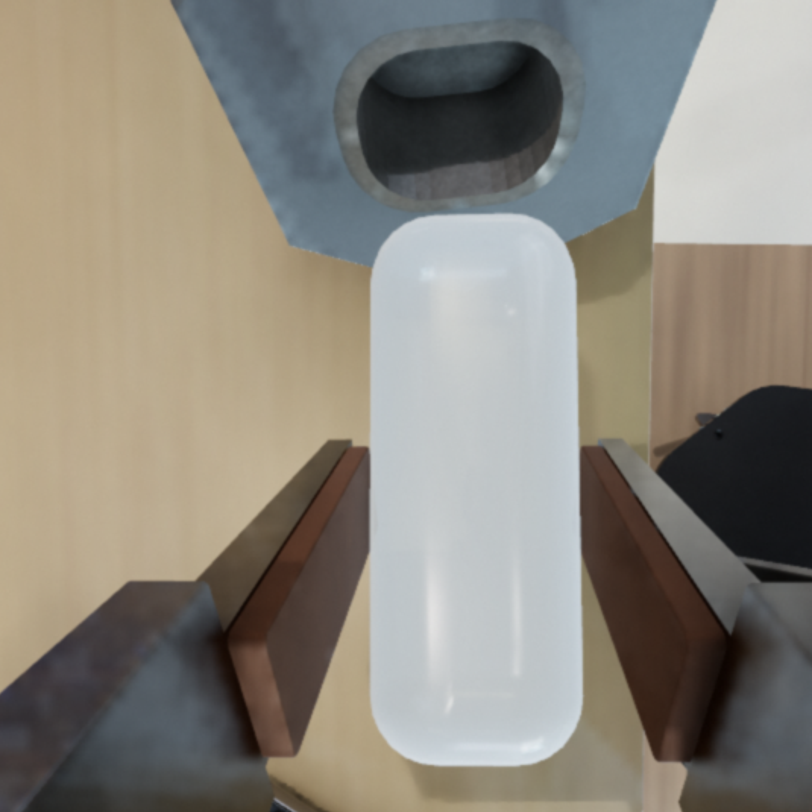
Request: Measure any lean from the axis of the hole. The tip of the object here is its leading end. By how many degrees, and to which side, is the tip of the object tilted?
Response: 6° to the right
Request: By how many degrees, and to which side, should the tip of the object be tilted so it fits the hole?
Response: 6° to the left
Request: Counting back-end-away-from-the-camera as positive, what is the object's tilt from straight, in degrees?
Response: 7 degrees
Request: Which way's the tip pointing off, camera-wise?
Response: Toward the camera.
